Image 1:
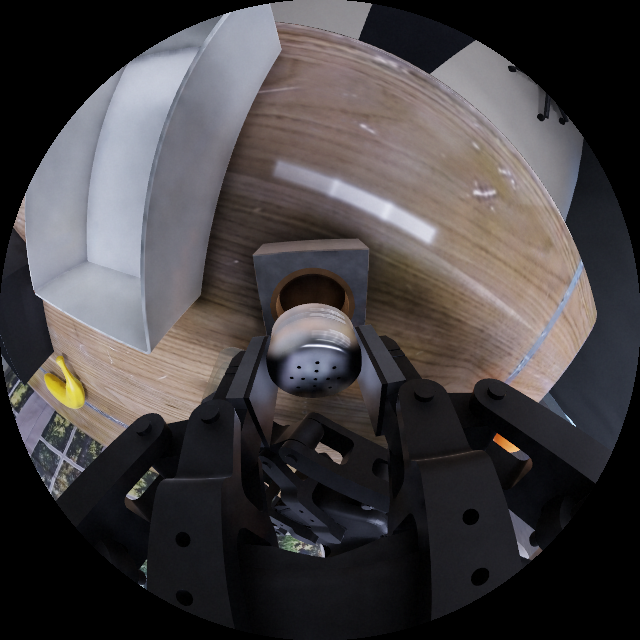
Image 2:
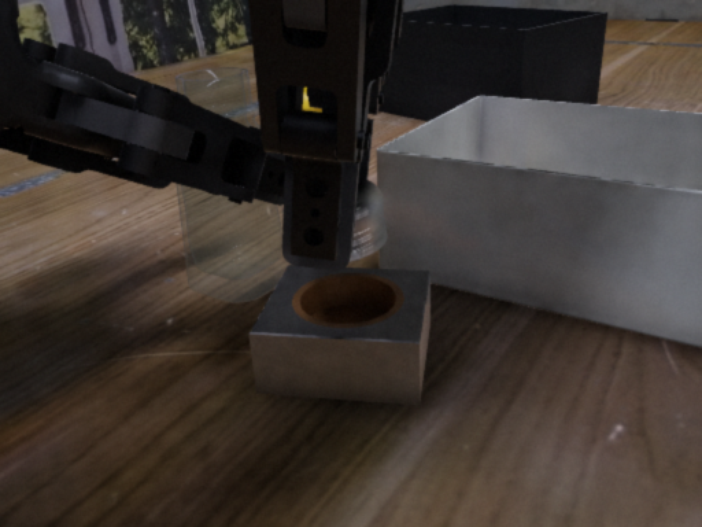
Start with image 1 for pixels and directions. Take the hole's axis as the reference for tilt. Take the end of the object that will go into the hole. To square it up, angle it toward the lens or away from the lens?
Away from the lens

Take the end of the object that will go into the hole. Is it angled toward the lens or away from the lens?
Toward the lens

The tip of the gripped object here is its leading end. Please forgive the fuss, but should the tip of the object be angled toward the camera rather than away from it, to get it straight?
No

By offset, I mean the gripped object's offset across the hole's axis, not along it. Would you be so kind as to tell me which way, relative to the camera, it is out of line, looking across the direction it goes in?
Away from the camera

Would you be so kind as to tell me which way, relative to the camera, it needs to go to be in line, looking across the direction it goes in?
Toward the camera
